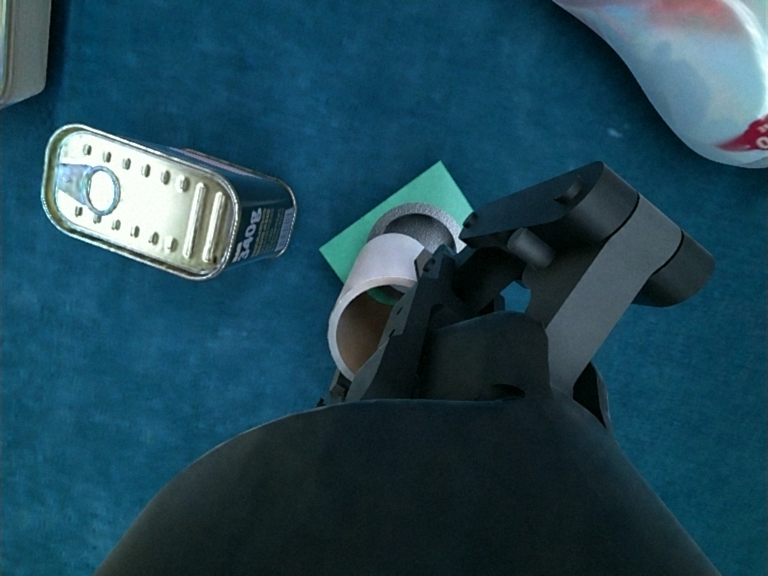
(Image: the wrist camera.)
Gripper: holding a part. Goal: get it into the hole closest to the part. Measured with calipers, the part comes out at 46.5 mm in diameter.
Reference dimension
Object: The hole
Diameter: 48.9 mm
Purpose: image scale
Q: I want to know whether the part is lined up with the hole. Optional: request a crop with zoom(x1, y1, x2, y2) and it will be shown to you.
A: zoom(280, 160, 500, 380)
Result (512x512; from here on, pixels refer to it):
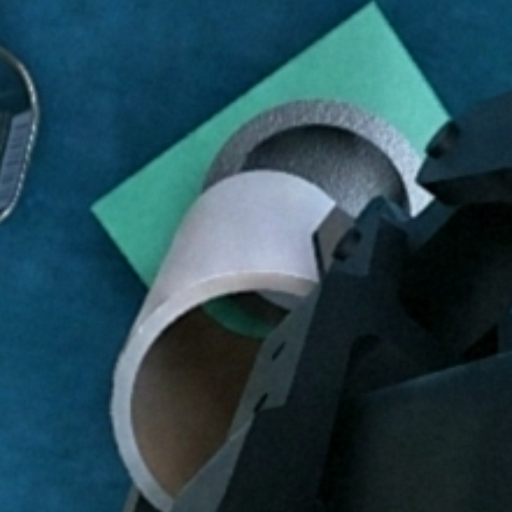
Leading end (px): (264, 262)
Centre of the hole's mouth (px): (315, 220)
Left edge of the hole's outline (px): (220, 219)
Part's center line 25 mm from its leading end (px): (264, 288)
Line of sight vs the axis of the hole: 7.2°
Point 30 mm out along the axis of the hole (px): (314, 237)
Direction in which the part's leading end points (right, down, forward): [0.03, -0.28, 0.96]
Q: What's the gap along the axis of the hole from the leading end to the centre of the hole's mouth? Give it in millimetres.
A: Unclear from nearly end-on: roughly 0 to 22 mm. A look from the side would help.
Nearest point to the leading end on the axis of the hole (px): (315, 223)
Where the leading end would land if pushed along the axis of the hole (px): (266, 258)
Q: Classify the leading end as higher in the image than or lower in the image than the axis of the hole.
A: Lower
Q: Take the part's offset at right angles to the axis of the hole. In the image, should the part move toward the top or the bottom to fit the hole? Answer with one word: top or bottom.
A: top
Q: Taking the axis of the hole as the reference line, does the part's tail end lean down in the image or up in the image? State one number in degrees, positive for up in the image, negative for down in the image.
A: -4.2
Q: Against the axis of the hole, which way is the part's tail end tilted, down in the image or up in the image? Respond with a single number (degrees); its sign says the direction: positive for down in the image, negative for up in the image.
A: +4.2
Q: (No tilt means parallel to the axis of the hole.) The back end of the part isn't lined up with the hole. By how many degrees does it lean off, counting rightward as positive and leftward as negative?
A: +3.3°
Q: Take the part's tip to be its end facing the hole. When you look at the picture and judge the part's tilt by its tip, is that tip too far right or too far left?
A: The tip is too far left.
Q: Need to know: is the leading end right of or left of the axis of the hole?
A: Left
